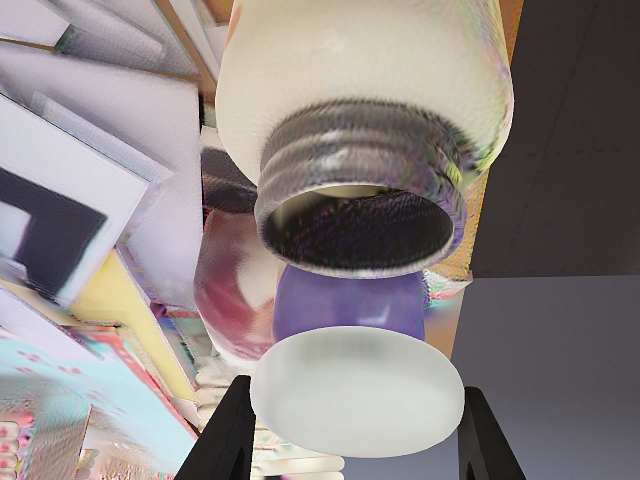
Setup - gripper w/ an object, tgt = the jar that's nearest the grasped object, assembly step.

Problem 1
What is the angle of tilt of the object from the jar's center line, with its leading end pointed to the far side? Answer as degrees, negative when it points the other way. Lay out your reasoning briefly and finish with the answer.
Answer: If it were straight, the object would be seen about 76° from end-on
It's seen about 64° from end-on
Its rear end leans 76 - 64 = 12° to the near side, so its leading end points to the far side
Answer: 12
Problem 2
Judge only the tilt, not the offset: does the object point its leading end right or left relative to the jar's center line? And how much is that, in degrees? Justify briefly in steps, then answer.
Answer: Leading end at (356,368)
10 mm back along its center line: (355,408)
If it were straight, that would be at (355,410)
The difference has a component of 0.5 px left
At about 4.21 px/mm, that's 0.5 / 4.21 = 0.1 mm
Its rear end leans asin(0.1 / 10) = 1° that way, so its leading end points right
Answer: 1° right
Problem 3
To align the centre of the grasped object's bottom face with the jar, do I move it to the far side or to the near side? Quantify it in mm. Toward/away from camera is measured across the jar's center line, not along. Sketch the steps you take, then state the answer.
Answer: Leading end at (356,368), jar at (358,237)
Gap along the axis ≈ 24.6 mm
Pushed straight on, it lands at (358,278)
Its miss has a component of 40.8 px to the far side
Scale that way ≈ 1.75 px/mm
Offset = 40.8 / 1.75 = 23.3 mm
Answer: 23.3 mm to the near side
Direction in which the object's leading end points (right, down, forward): [0.08, -0.76, 0.64]
